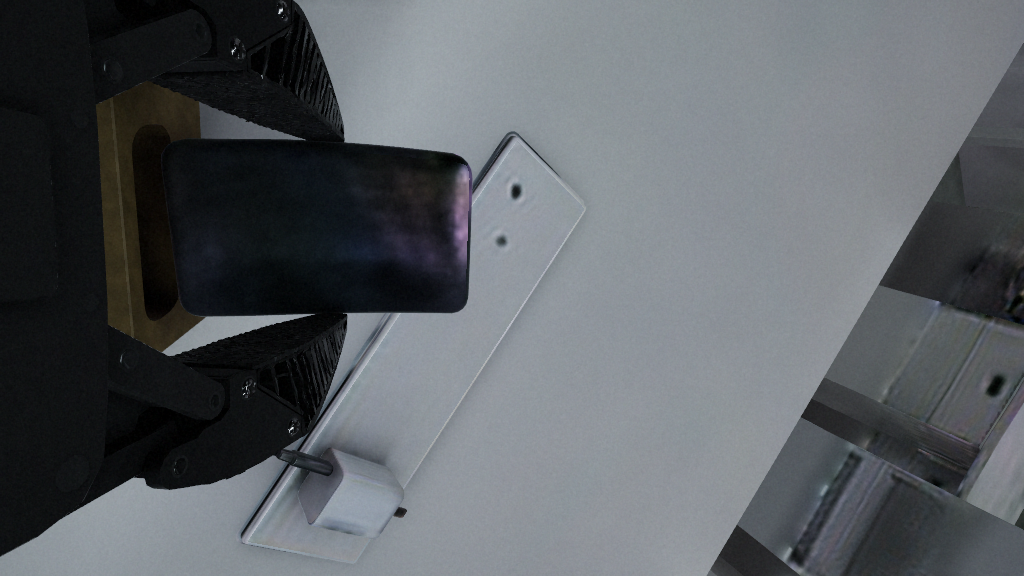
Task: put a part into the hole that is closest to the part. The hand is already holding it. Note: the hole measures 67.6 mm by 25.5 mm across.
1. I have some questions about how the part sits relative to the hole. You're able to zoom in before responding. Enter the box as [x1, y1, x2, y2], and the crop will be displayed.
[30, 0, 510, 480]
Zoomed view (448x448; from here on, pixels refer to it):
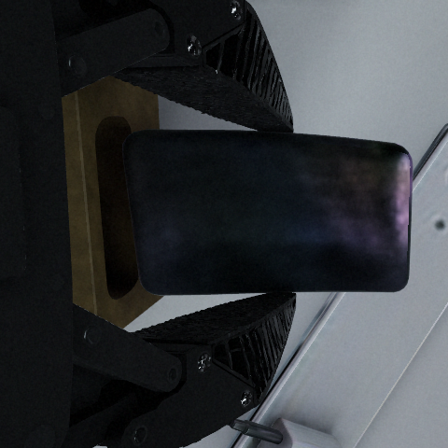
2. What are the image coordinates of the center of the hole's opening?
[119, 209]
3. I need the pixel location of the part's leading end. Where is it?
[132, 211]
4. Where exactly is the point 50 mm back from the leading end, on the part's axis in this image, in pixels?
[273, 214]
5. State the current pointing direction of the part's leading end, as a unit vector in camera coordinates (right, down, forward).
[-0.98, 0.00, -0.19]
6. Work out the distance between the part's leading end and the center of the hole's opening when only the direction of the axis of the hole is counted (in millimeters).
5 mm
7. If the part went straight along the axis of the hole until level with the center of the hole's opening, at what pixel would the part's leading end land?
[119, 210]
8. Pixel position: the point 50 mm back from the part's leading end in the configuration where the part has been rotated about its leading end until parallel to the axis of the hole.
[271, 223]
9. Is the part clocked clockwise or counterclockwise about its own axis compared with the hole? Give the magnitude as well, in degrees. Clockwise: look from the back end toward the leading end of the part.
clockwise, 1.1 deg
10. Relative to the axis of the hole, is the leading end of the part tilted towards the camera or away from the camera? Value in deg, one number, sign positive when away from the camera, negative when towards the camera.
-3.2
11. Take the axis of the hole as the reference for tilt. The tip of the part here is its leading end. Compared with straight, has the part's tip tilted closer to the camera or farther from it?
Closer to the camera.
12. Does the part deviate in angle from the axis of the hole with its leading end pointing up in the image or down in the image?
down
